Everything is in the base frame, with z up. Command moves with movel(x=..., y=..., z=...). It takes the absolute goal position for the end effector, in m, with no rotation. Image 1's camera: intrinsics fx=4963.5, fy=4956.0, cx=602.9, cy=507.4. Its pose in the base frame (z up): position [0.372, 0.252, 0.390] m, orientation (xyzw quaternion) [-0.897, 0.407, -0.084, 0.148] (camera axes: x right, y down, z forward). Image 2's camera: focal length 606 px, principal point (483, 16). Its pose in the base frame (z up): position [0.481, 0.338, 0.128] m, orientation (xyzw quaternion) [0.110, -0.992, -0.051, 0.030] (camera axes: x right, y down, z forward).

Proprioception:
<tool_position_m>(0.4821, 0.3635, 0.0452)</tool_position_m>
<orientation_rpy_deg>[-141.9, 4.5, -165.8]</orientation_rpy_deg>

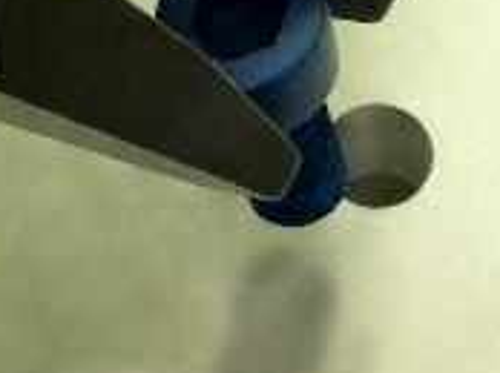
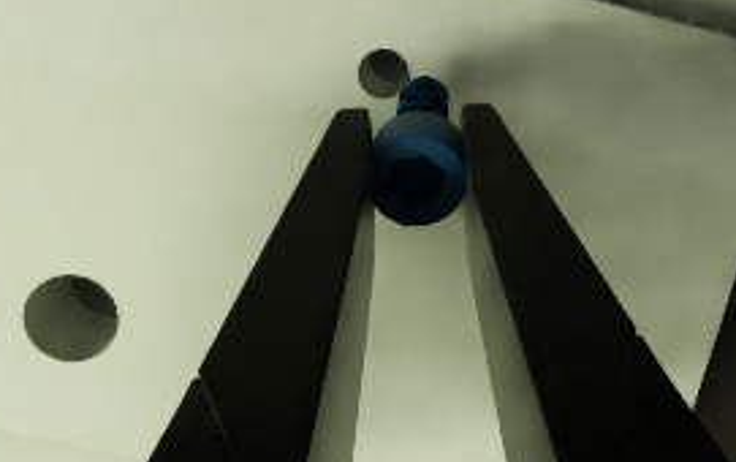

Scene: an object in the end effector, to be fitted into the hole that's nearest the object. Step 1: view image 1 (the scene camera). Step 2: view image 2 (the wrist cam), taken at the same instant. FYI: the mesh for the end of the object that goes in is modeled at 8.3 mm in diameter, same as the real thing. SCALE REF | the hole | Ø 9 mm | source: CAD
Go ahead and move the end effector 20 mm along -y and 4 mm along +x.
movel(x=0.4861, y=0.3435, z=0.0452)

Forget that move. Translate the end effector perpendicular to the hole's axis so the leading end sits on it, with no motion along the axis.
movel(x=0.4901, y=0.3623, z=0.0452)
